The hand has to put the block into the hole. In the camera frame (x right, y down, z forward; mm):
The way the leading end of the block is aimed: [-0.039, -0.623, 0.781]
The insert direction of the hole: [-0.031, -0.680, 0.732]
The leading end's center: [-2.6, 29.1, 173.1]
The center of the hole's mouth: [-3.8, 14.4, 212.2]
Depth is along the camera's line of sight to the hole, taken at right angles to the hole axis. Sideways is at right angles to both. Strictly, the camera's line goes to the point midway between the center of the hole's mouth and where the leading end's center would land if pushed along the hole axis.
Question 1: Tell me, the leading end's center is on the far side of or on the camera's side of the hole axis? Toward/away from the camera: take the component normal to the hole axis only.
Camera's side

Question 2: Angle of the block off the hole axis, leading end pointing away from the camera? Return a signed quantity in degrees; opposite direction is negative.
4

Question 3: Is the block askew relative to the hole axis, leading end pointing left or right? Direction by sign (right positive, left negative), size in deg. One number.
0
